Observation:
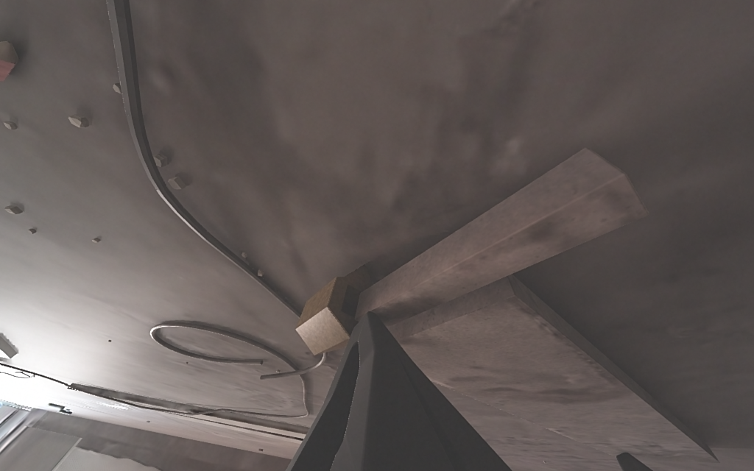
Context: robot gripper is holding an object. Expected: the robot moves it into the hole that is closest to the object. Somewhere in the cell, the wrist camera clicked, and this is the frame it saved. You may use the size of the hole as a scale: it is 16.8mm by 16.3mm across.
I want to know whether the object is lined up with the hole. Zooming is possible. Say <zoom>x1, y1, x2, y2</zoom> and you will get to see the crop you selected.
<zoom>300, 220, 470, 390</zoom>
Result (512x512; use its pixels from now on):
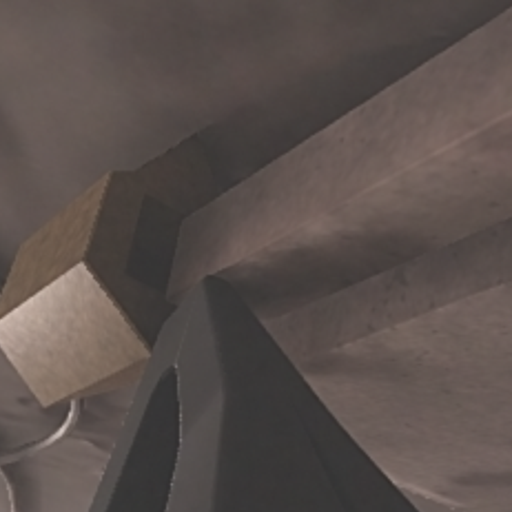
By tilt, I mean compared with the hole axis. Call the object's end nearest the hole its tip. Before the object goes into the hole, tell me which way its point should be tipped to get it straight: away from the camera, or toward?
Toward
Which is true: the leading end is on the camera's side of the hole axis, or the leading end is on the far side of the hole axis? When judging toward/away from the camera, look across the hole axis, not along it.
far side
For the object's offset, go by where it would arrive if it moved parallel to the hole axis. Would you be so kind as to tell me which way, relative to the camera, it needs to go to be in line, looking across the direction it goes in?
Toward the camera
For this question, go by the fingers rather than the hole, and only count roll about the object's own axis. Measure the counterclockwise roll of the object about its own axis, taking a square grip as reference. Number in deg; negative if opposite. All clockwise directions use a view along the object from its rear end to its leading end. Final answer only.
+1
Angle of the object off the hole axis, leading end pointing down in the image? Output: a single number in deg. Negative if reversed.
-1
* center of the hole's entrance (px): x=173, y=251
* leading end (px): x=209, y=276
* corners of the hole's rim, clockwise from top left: x=144, y=192, x=216, y=232, x=203, y=312, x=123, y=273
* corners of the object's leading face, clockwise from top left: x=181, y=219, x=248, y=256, x=238, y=336, x=163, y=300
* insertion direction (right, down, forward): [-0.62, 0.54, 0.57]
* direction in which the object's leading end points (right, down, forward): [-0.61, 0.52, 0.59]
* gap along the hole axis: 1.4 mm
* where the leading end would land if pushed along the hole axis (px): x=204, y=279
